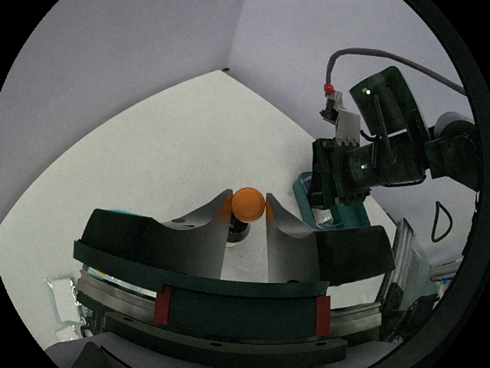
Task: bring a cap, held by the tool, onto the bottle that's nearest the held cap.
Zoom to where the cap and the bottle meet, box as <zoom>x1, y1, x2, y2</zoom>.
<zoom>210, 180, 310, 280</zoom>
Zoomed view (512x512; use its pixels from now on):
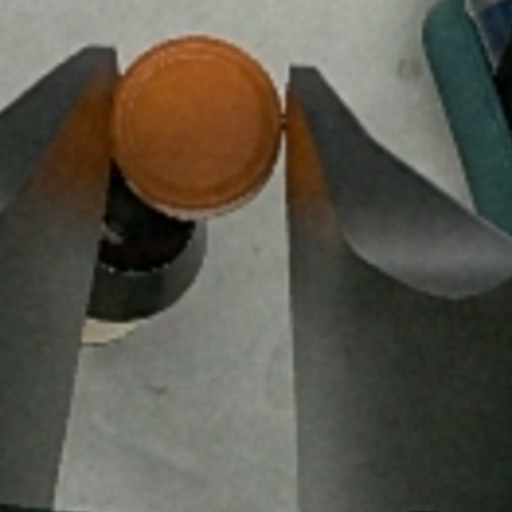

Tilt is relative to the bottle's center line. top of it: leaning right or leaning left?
left

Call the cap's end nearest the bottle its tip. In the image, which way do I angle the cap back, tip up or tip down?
Tip down

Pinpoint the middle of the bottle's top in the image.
(147, 187)

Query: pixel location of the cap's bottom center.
(198, 136)

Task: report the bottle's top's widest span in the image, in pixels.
119

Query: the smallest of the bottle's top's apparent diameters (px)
110

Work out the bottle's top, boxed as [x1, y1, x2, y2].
[89, 131, 203, 245]

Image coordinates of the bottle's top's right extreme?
(204, 191)

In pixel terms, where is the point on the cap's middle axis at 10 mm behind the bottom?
(196, 127)

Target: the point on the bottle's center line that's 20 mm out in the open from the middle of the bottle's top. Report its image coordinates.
(170, 156)

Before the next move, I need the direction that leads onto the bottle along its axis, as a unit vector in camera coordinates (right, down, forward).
[-0.24, 0.44, 0.86]

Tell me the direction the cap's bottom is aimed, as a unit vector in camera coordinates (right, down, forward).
[0.05, 0.27, 0.96]

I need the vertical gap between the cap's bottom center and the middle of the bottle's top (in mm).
29.0

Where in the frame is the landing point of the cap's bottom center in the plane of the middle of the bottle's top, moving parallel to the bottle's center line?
(160, 183)

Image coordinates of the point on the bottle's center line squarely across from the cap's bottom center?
(182, 140)
